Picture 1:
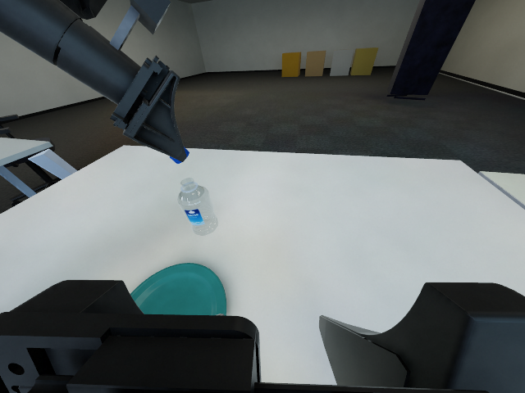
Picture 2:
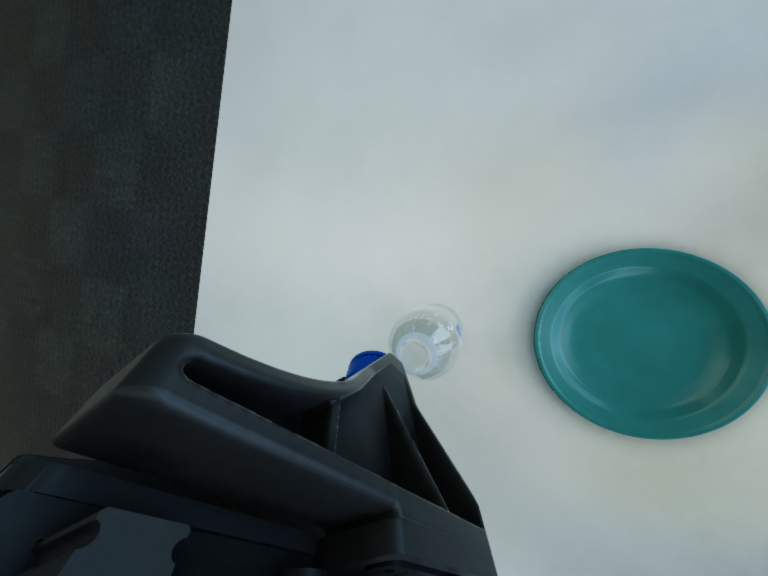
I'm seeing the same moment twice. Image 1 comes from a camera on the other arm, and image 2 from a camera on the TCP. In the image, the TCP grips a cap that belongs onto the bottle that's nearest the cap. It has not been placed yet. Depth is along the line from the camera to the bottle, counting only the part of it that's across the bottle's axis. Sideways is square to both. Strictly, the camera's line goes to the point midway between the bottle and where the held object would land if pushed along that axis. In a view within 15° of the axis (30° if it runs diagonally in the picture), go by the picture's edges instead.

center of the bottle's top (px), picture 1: (187, 181)
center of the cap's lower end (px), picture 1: (182, 157)
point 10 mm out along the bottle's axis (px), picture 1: (185, 176)
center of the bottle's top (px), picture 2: (412, 357)
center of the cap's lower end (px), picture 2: (374, 371)
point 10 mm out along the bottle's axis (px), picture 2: (409, 362)
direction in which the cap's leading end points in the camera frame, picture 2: [0.11, -0.43, 0.90]
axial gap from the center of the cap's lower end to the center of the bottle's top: 42.3 mm
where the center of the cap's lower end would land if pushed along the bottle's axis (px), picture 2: (395, 352)
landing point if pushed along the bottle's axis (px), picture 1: (190, 177)

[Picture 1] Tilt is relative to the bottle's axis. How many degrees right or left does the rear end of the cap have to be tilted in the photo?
26° right.

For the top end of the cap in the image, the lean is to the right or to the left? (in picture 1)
left

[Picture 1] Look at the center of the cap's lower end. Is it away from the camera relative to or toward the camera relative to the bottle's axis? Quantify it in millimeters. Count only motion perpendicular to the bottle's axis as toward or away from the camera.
away, 9.6 mm

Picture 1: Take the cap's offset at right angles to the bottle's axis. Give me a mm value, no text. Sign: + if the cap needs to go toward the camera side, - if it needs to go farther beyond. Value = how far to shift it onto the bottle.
9.6

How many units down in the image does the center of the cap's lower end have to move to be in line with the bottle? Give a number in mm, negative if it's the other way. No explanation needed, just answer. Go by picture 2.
2.7

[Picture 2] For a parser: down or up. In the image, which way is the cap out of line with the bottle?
up
